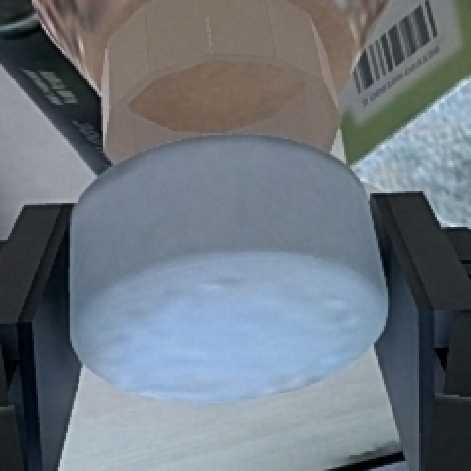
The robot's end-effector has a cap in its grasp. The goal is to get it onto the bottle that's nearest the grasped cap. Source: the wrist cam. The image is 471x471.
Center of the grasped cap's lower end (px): x=218, y=217
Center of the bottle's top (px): x=222, y=136
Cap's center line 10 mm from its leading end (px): x=225, y=287
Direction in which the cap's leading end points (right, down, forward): [-0.07, -0.73, 0.68]
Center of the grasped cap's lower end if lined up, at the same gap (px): x=232, y=216
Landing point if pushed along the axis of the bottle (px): x=209, y=137
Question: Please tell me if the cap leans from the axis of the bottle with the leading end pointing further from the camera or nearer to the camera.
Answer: Nearer
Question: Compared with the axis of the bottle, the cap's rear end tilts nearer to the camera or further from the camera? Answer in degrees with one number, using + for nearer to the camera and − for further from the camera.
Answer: -6
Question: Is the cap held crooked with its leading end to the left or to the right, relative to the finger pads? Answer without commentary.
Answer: Left
